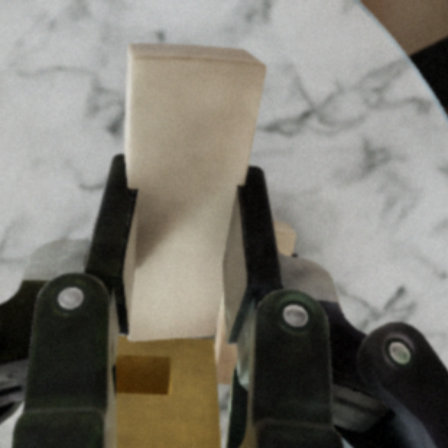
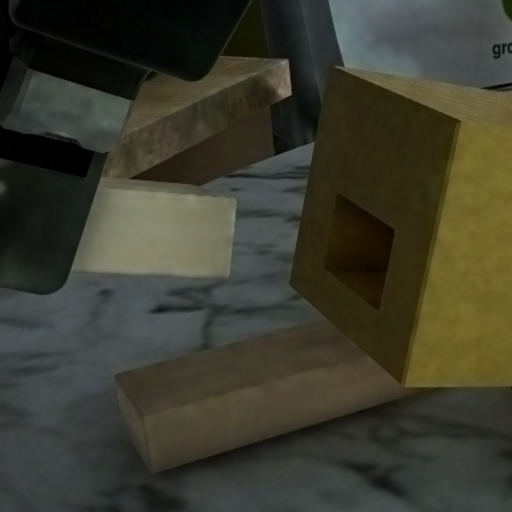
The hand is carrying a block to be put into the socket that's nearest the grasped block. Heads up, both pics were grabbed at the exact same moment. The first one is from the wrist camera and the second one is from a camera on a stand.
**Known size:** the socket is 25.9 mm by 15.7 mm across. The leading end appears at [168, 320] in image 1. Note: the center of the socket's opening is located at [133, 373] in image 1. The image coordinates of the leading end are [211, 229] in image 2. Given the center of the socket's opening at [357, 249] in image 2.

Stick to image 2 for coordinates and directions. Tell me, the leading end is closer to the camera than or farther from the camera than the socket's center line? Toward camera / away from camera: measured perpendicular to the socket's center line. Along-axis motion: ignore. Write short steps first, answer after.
Image 2: leading end at [211, 229], socket at [357, 249]
Image 1: leading end at [168, 320], socket at [133, 373]
Let g be the gap along the axis, d the offset away from image 2's camera, and s the offset downward in image 2
s ≈ -1.9 mm
In image 2 it looks 27.4 mm out along the axis: 0.89 g + 0.45 d = 27.4
In image 1 it looks 10.5 mm across the axis (right is positive): 0.98 d - 0.2 s = 10.5
Solving: g = 25.6 mm, d = 10.3 mm
Answer: farther

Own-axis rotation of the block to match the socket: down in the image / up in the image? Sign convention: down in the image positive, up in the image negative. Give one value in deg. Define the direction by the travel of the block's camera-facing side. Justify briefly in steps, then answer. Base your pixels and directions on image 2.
Across its leading end, its midline runs from [208, 268] to [215, 190]
Matched to the socket, that would run from [206, 266] to [217, 192]
So it's rolled about 9° up in the image
Answer: 9

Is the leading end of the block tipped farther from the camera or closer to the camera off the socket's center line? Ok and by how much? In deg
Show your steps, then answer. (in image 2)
If it were straight, the block would be seen about 70° from end-on
It's seen about 71° from end-on
Its tail end leans 71 - 70 = 1° farther from the camera, so its leading end points closer to the camera
Answer: 1° closer

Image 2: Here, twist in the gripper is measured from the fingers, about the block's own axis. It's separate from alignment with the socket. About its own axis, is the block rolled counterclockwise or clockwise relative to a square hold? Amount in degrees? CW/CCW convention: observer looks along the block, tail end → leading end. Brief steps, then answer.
Across its leading end, its midline runs from [208, 268] to [215, 190]
Square in the fingers, that would run from [205, 266] to [217, 192]
So it's rolled about 10° counterclockwise
Answer: 10° counterclockwise

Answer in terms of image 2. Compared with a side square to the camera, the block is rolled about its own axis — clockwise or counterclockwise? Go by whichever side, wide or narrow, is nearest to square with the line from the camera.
clockwise
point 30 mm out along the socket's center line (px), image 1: [132, 311]
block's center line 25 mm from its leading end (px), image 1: [174, 252]
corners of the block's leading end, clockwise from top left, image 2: [194, 184], [238, 198], [230, 279], [187, 258]
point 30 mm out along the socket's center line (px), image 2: [206, 240]
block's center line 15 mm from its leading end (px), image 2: [132, 224]
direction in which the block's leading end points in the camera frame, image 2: [0.86, 0.04, 0.51]
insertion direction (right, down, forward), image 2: [0.85, 0.05, 0.52]
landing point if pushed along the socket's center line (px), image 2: [334, 238]
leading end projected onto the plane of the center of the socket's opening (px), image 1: [164, 372]
